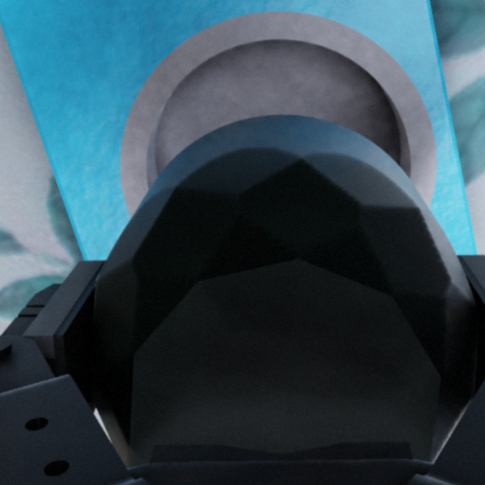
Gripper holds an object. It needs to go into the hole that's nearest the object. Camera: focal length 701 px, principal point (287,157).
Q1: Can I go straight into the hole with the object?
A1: Not yet. Swing the object's back end 5 degrees away from the camera, pivoting on its leading end. Shift the object 14 mm toward the camera. Then guide it straight in.

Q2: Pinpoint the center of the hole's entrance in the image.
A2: (279,172)

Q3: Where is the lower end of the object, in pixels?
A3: (282,266)

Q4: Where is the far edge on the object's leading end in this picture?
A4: (289,407)

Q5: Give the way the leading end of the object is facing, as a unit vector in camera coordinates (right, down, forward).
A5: [-0.01, -0.18, 0.98]

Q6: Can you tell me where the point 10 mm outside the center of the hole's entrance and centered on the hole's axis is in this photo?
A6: (279,182)

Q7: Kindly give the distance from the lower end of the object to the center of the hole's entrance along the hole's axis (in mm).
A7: 35

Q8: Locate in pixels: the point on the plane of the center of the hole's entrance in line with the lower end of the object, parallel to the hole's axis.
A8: (280,217)

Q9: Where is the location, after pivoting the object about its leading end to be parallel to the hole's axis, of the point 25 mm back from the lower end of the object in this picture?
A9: (285,315)

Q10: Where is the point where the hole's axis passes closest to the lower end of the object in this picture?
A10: (281,214)

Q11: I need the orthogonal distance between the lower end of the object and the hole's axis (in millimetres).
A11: 14
